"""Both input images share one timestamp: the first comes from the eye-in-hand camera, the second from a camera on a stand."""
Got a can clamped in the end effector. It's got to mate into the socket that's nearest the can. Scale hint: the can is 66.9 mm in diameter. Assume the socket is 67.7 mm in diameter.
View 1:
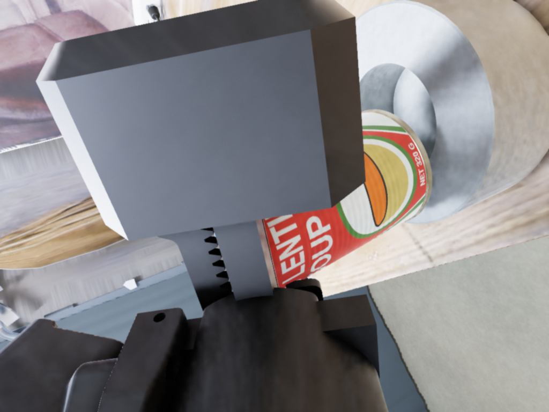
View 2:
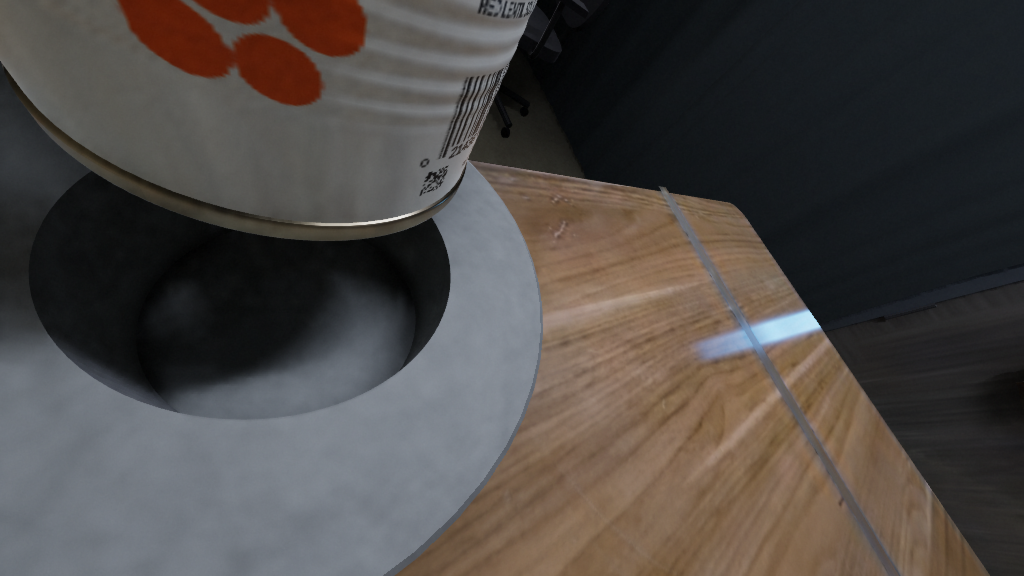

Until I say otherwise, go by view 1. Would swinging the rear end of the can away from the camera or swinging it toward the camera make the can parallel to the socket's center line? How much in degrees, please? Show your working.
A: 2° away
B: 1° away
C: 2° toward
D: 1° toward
If it were straight, the can would be seen about 51° from end-on
It's seen about 49° from end-on
Its rear end leans 51 - 49 = 2° toward the camera, so its leading end points away from the camera
So: A
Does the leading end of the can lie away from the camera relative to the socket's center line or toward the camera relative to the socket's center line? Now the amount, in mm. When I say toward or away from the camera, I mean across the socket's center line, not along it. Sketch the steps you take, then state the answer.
View 1: leading end at [382, 167], socket at [388, 123]
View 2: leading end at [306, 110], socket at [300, 250]
Let g be the gap along the axis, d the offset away from view 1's camera, and s the offset downward in view 1
s ≈ 22.9 mm
In view 1 it looks 9.5 mm out along the axis: 0.74 g + 0.67 d - 0.05 s = 9.5
In view 2 it looks 2.1 mm across the axis (right is positive): 0.97 d + 0.22 s = 2.1
Solving: g = 17.1 mm, d = -3.0 mm
So: 3.0 mm toward
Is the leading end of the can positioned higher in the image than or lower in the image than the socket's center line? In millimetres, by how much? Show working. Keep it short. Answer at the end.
Leading end at [382, 167], socket at [388, 123]
Gap along the axis ≈ 17.0 mm
Pushed straight in, it lands at [403, 159]
Its miss has a component of 38.6 px down in the image
Scale that way ≈ 1.68 px/mm
Offset = 38.6 / 1.68 = 23.0 mm
So: 23.0 mm lower
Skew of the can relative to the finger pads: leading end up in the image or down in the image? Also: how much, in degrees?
1° down
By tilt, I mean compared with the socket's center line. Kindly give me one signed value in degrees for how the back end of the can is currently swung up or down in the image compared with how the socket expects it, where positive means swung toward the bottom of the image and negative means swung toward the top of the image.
+4°
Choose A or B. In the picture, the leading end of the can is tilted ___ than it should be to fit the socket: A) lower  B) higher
B
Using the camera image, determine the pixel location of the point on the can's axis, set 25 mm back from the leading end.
[349, 182]
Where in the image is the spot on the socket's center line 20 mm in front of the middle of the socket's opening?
[362, 131]
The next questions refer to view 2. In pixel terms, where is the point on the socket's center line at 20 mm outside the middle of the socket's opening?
[297, 187]
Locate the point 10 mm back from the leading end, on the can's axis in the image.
[304, 58]
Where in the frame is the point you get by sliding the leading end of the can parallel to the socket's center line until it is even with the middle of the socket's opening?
[307, 170]
